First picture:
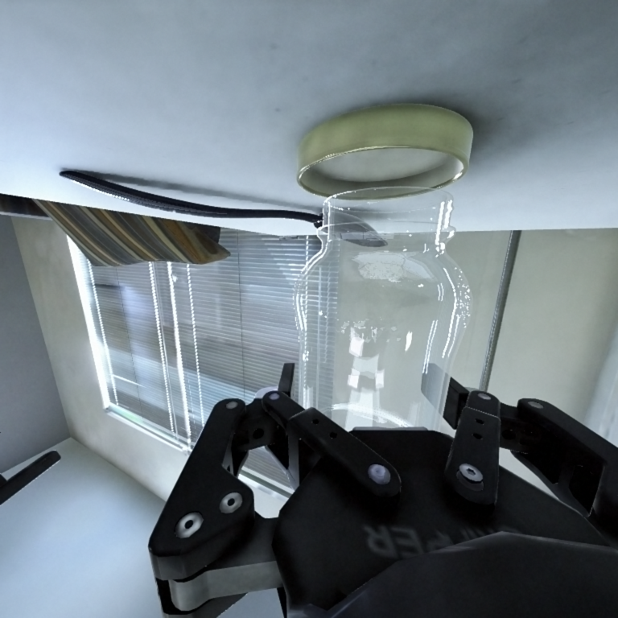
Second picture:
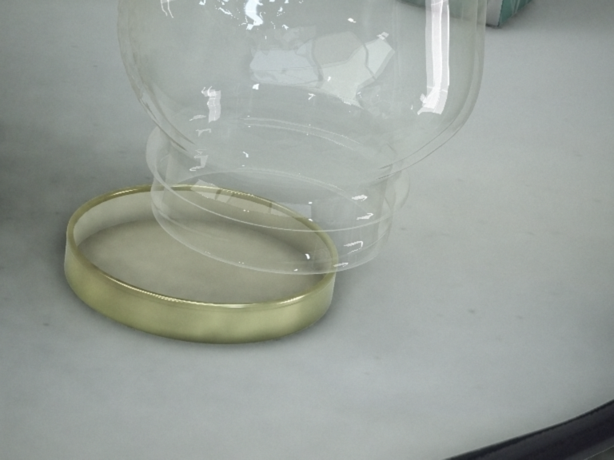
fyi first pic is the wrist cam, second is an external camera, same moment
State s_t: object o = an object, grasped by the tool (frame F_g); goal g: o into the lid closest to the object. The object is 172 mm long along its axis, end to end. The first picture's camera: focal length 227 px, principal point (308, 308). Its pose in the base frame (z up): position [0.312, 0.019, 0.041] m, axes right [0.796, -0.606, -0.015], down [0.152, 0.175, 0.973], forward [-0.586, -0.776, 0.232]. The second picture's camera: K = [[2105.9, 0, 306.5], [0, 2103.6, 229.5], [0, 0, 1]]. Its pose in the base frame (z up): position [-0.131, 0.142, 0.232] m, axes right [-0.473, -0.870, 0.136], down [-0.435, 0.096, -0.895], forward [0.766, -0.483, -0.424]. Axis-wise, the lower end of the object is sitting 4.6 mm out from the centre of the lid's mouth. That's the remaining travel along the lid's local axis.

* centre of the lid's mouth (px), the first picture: (374, 182)
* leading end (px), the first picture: (383, 202)
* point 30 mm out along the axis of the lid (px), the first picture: (368, 255)
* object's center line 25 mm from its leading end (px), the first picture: (378, 254)
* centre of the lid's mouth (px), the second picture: (203, 241)
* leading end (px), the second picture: (269, 220)
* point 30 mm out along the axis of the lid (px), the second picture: (218, 127)
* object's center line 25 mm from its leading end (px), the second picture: (284, 126)
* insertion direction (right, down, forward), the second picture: [-0.14, 0.90, 0.42]
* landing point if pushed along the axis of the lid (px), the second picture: (267, 236)
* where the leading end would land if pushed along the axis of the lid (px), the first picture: (384, 191)

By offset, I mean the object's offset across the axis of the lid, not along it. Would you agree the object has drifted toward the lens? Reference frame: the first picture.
No

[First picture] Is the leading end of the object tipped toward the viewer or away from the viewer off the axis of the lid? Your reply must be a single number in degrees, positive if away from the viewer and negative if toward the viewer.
-1

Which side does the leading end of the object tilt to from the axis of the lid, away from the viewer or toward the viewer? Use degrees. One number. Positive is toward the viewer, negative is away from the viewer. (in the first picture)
1
